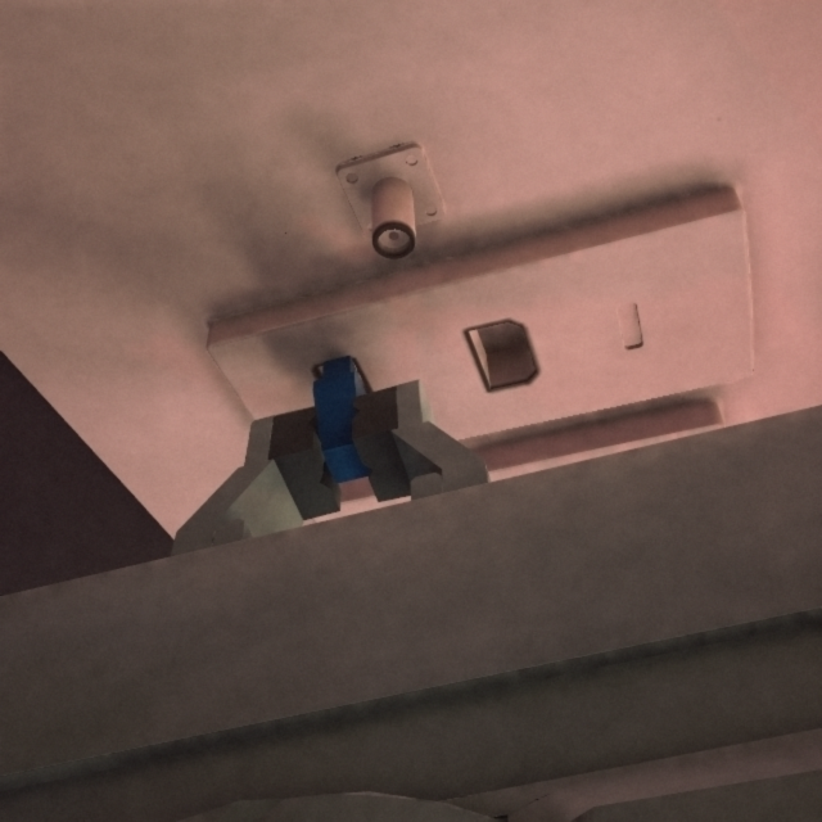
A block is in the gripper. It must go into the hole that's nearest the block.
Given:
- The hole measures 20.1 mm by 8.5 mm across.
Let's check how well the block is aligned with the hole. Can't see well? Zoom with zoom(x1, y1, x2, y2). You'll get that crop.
zoom(210, 320, 460, 570)
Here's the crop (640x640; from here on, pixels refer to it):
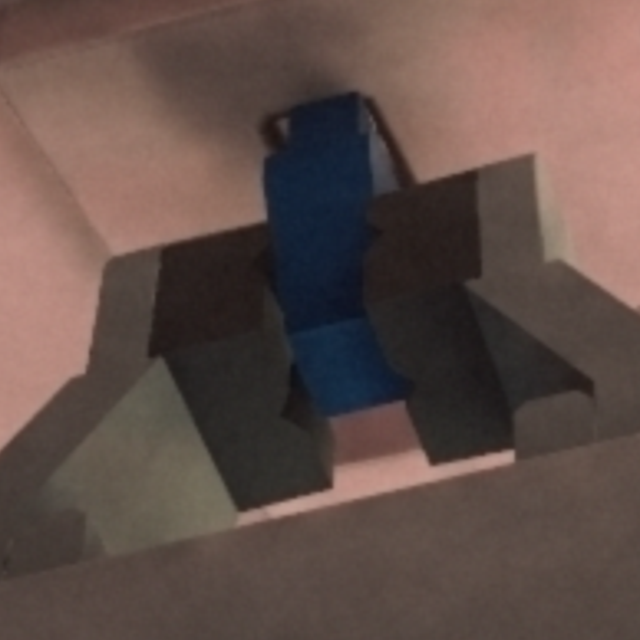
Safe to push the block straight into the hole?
No. Swing the block's tail end 11 deg further from the camera, pivoting on its leading end. Move the block 4.1 mm further from the camera. Then push it straight in.
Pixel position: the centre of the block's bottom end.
[357, 176]
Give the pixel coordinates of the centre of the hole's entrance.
[356, 185]
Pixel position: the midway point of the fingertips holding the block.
[352, 256]
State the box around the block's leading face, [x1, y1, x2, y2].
[288, 88, 422, 258]
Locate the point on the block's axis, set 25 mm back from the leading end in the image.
[354, 358]
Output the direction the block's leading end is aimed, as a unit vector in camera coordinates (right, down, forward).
[-0.04, -0.61, 0.79]
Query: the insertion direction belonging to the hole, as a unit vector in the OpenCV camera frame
[-0.02, -0.75, 0.66]
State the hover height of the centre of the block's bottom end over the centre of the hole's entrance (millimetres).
2.7 mm
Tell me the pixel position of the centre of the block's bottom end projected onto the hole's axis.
[356, 206]
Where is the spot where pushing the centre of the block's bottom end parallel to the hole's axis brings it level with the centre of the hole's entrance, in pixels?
[357, 154]
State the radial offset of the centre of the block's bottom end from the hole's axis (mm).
4.1 mm
